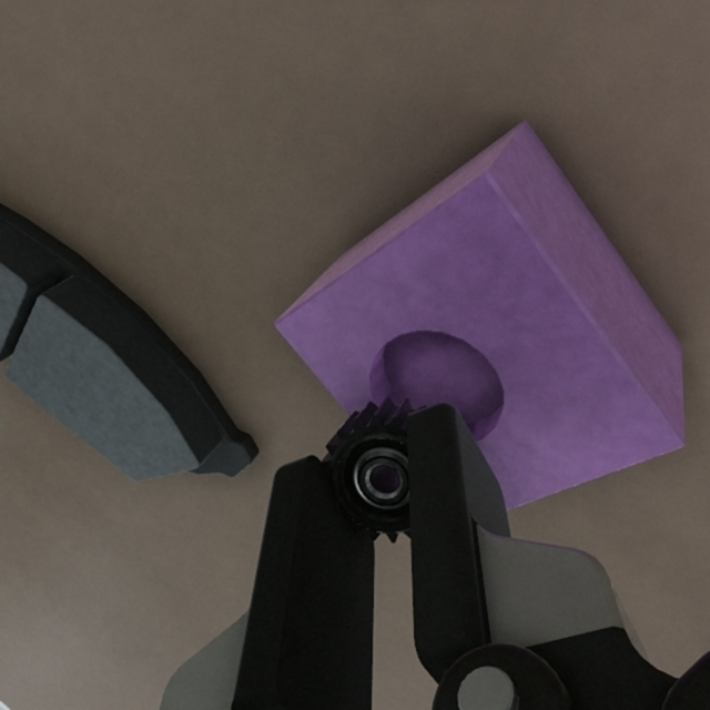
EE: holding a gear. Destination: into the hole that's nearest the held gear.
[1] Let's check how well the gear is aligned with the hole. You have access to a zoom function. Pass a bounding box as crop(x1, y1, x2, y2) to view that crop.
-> crop(240, 200, 580, 540)
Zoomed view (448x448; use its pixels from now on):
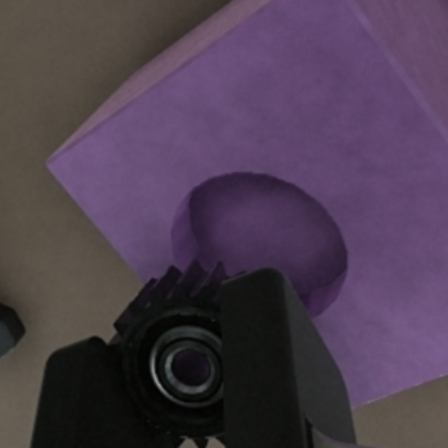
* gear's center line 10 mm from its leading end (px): (191, 366)
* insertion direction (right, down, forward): [0.36, -0.49, 0.80]
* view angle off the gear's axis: 23°
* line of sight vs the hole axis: 36°
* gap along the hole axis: 5.2 mm
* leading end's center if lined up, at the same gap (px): (244, 276)
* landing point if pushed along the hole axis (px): (220, 311)
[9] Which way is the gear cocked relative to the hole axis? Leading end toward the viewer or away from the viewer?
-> away
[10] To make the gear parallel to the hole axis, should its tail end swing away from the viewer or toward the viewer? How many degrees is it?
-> 19° away
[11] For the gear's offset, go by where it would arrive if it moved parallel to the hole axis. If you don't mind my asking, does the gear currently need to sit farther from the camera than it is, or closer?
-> closer
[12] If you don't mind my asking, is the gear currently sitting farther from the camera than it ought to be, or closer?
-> farther
